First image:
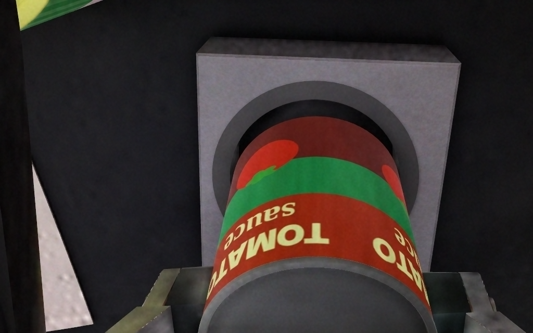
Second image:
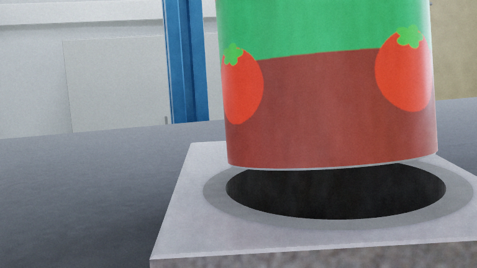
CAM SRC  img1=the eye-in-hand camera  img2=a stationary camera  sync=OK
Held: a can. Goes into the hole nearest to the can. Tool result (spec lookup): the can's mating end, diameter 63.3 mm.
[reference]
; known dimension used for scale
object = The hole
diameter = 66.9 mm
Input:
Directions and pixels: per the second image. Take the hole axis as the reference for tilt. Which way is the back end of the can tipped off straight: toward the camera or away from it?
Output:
The back end is tipped away from the camera.
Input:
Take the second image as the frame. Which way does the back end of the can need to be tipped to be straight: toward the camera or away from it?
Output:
The back end needs to be tipped toward the camera.
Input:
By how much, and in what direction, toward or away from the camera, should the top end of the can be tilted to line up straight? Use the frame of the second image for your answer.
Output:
7° toward the camera
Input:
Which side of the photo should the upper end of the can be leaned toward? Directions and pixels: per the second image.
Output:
The right.
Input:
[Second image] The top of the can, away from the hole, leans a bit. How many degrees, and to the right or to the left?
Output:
3° to the left
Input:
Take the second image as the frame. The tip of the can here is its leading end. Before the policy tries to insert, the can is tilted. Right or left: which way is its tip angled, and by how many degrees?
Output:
Right, 3 degrees
